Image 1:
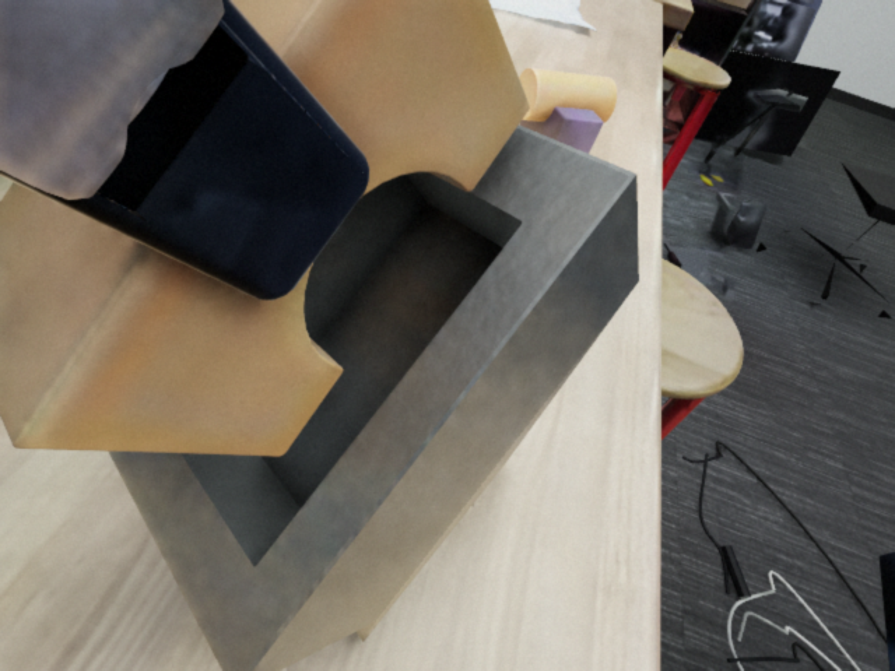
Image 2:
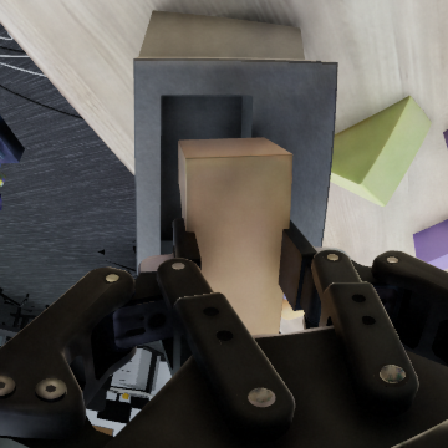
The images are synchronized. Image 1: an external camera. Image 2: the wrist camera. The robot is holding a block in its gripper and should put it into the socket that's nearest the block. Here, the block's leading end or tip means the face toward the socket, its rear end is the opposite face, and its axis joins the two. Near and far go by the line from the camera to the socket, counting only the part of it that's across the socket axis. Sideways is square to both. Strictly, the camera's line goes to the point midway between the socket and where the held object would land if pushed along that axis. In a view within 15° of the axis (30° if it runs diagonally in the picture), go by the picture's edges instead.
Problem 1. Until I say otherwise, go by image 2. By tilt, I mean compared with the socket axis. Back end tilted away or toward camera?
toward

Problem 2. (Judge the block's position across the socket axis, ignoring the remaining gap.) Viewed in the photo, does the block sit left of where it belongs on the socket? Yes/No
No

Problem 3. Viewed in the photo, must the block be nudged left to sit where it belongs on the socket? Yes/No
Yes

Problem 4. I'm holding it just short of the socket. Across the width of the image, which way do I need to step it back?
To the left.

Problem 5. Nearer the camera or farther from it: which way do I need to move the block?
Nearer the camera.

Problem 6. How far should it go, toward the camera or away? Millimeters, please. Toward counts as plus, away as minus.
+18.1 mm

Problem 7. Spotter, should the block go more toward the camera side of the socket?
Yes

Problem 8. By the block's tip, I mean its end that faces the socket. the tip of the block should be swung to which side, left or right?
right

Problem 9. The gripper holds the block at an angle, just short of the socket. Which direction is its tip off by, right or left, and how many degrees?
Left, 2 degrees

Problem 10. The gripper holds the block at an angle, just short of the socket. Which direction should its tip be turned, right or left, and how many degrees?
Right, 2 degrees
